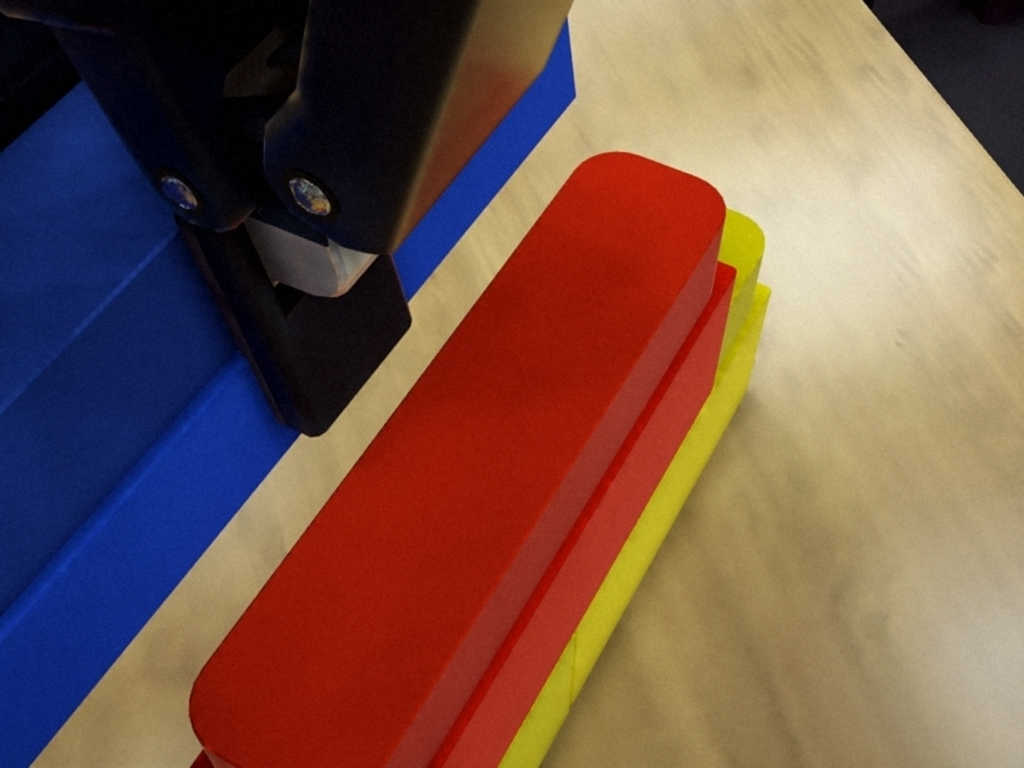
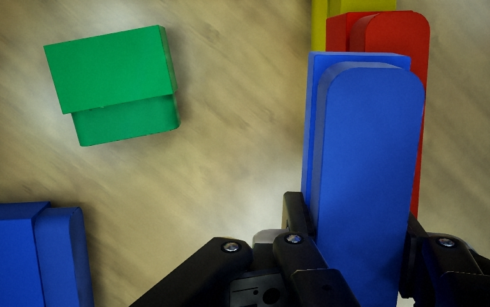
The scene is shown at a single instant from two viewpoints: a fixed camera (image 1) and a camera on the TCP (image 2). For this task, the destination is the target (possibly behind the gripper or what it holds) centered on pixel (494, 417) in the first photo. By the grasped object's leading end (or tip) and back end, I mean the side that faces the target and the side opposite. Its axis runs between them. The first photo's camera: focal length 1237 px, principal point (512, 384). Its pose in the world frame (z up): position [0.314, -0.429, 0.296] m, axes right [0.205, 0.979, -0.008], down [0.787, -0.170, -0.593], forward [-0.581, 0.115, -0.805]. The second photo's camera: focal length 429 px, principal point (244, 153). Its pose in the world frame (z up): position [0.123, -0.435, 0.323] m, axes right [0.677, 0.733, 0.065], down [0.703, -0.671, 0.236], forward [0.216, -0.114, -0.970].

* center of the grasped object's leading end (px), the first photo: (250, 347)
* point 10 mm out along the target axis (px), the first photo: (493, 377)
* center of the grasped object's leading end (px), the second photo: (337, 212)
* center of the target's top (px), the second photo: (391, 158)
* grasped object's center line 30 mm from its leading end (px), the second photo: (352, 248)
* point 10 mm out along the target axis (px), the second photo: (400, 163)
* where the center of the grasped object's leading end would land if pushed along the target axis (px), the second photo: (326, 197)
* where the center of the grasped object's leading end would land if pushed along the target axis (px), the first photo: (271, 422)

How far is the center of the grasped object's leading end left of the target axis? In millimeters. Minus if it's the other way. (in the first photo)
32.8

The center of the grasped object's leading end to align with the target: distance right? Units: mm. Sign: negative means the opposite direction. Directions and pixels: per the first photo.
32.8

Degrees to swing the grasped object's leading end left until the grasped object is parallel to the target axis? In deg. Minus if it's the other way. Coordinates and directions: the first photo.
7

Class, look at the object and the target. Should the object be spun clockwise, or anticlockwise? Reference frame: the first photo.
anticlockwise

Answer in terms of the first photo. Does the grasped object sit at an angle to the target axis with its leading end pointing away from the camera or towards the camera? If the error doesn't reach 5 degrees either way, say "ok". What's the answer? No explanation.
ok

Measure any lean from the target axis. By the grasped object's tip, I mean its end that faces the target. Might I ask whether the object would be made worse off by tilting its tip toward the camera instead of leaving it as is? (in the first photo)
Yes

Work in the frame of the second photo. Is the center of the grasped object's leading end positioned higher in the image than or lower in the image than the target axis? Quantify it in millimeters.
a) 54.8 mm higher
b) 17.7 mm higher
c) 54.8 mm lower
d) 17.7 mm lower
d

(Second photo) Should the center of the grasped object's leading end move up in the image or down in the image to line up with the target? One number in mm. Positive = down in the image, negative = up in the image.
-17.7
